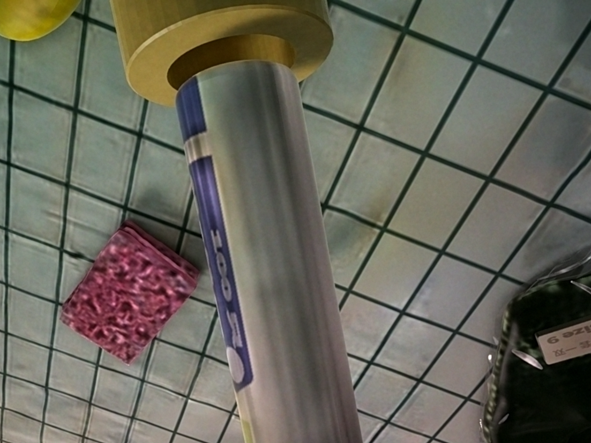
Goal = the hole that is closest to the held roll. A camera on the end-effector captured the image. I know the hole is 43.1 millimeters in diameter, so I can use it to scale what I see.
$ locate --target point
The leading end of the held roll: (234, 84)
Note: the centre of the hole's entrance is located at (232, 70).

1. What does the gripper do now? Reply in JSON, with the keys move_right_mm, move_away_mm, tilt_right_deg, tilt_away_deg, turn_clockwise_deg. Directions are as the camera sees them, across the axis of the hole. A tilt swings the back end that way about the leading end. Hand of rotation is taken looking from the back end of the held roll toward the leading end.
{"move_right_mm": 0.1, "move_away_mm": 9.3, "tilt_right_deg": 0, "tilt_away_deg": -1, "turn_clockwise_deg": 0}
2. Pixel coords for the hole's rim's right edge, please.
(296, 57)
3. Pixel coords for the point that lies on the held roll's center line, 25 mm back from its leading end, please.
(250, 164)
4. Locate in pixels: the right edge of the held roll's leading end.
(292, 73)
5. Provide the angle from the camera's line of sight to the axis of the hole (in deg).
67
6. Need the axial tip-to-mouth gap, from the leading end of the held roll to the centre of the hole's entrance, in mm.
8.3
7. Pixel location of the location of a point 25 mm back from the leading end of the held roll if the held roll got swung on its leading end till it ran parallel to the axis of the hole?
(251, 164)
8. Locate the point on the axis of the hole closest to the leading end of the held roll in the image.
(237, 95)
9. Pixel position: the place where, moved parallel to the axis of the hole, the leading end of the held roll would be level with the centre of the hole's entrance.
(229, 57)
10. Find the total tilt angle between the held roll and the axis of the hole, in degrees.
1
